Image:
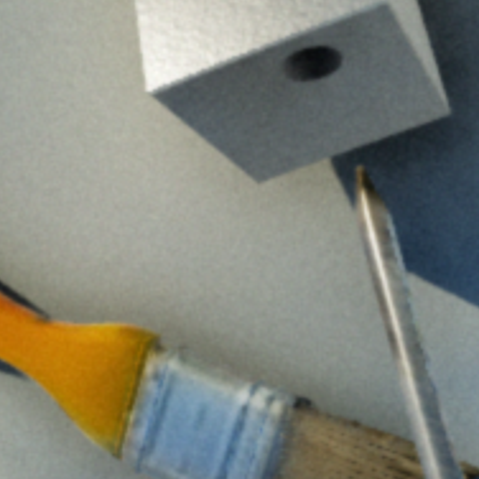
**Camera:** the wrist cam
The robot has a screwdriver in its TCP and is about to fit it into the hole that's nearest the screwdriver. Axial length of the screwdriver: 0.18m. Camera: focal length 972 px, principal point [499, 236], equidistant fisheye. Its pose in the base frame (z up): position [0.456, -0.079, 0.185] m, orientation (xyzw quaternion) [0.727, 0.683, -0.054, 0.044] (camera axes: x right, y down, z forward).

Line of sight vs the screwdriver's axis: 67°
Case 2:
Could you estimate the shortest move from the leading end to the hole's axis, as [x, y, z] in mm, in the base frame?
[-0.3, -2.4, 3.5]
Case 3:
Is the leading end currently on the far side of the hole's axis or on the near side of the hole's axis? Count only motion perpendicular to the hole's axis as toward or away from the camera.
Far side
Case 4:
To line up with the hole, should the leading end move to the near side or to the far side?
Near side
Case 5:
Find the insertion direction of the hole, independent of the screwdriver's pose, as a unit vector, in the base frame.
[-0.93, -0.26, -0.25]
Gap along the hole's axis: 16.3 mm
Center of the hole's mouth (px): [312, 64]
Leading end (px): [360, 167]
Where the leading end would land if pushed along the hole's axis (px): [335, 68]
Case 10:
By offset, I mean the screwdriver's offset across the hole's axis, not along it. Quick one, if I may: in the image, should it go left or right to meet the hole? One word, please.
left
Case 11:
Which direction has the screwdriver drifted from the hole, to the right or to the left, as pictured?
It has drifted to the right.
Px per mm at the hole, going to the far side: 3.5
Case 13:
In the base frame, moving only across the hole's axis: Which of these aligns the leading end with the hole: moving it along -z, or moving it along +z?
+z
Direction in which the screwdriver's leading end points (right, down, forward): [-0.27, -0.92, 0.30]
